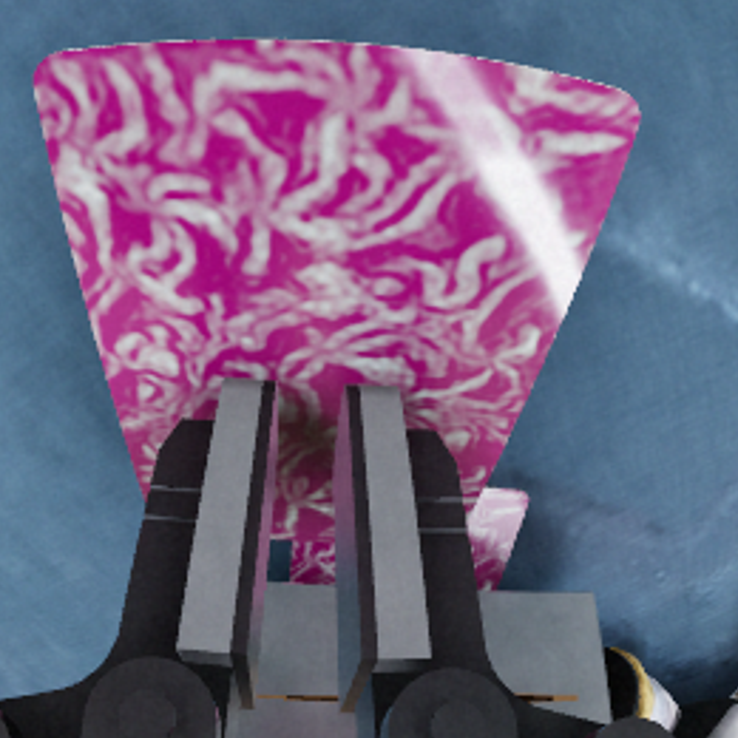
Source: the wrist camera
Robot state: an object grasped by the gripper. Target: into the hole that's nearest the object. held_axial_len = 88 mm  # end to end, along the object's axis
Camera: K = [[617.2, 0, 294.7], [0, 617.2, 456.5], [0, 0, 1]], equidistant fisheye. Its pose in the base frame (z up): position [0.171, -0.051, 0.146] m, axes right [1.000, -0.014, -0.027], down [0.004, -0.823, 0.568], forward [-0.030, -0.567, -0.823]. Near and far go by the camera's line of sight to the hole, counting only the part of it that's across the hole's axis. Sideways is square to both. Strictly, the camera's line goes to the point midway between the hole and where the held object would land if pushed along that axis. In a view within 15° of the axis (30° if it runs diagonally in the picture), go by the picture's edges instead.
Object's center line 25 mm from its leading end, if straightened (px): (309, 465)

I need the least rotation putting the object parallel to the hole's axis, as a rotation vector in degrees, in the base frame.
[-1, 0, 1]

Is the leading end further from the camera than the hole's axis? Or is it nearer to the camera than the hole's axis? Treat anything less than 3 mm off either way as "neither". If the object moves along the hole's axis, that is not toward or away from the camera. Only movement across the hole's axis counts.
Further
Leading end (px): (303, 541)

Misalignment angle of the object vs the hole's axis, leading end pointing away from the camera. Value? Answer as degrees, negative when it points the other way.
0

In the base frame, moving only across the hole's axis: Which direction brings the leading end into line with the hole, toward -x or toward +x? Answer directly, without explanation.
+x
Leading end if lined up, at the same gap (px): (453, 667)

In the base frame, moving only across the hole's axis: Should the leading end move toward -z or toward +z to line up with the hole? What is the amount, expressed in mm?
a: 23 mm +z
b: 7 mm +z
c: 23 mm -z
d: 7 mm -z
a
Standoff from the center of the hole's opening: 23 mm
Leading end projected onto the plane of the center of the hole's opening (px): (300, 590)
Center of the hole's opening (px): (425, 699)
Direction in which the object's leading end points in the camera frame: [-0.03, 0.58, 0.81]

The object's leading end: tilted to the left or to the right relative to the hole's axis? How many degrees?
Left, 1°

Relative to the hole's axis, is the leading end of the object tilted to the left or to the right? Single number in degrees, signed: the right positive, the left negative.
-1

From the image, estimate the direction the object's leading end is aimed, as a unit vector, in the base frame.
[-0.05, -0.94, -0.34]
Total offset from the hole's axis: 36 mm
